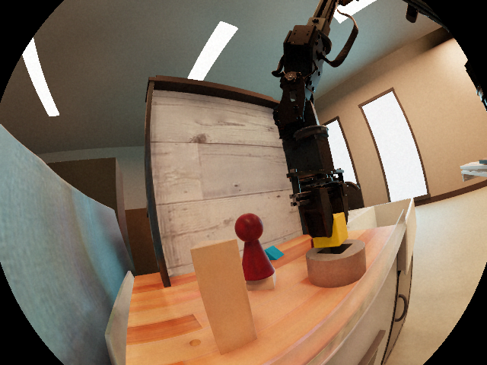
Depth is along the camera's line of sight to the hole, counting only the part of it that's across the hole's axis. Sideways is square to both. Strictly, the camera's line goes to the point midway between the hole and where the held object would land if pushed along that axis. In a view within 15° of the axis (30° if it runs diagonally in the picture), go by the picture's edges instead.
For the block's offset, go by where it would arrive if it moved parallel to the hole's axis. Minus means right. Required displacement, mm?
-2.5 mm
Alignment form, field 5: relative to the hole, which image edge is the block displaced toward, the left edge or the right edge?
Left edge
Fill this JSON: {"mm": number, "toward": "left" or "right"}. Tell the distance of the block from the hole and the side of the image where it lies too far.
{"mm": 2.5, "toward": "left"}
